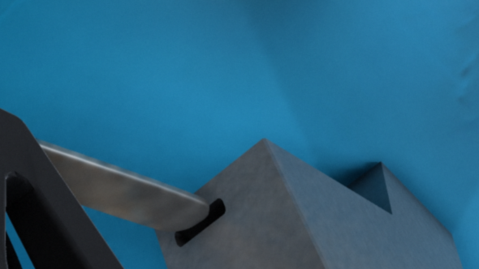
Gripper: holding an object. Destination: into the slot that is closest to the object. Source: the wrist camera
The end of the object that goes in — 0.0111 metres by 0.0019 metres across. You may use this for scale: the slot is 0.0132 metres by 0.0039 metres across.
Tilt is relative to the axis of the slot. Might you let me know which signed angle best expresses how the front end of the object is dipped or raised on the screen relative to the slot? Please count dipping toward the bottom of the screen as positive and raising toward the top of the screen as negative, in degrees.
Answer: -4°
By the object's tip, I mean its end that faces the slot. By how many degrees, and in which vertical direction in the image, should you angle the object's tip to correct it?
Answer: 4° down
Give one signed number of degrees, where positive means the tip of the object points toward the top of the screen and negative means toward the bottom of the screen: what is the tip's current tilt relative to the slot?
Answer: 4
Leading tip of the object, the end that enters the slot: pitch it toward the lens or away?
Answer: Toward the lens
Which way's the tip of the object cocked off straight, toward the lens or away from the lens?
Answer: Away
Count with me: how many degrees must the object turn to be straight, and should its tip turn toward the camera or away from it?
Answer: 9 degrees, toward the camera.
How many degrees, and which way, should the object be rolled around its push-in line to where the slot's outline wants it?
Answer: 3° counterclockwise.
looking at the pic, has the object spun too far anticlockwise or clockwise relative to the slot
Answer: clockwise
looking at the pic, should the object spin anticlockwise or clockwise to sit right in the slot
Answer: anticlockwise
